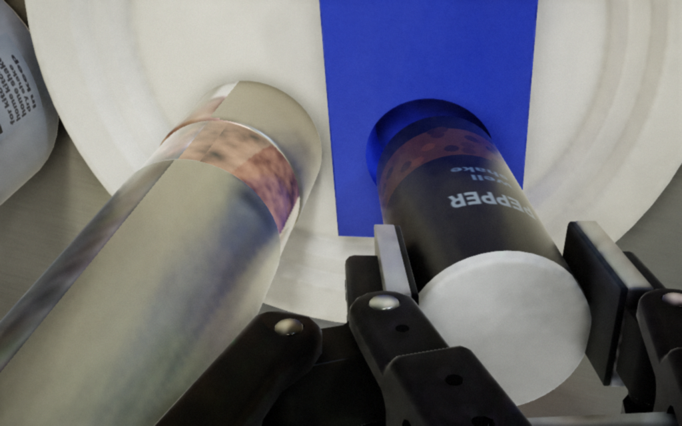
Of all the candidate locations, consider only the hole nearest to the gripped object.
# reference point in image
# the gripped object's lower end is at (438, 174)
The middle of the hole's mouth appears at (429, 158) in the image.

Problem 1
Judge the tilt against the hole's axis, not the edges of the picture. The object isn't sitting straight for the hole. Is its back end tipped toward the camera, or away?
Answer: Toward

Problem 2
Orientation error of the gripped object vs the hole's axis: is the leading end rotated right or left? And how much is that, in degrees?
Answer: 12° left

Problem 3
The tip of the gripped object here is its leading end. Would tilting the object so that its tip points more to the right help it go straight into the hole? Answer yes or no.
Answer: yes

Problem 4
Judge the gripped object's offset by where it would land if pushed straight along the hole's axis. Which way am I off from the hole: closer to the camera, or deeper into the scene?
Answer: Deeper into the scene.

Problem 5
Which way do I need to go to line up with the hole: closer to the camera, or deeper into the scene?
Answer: Closer to the camera.

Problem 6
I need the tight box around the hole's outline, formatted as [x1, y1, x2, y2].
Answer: [366, 98, 495, 213]

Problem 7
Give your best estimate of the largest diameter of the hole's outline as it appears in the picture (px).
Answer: 130

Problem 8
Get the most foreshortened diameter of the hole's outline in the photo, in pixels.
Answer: 114

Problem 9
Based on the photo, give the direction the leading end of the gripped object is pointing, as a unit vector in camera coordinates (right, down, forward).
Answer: [-0.03, -0.45, 0.89]

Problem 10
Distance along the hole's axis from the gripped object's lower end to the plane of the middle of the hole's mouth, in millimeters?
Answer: 7 mm

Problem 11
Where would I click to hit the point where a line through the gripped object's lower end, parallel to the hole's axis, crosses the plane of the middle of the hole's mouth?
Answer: (439, 163)
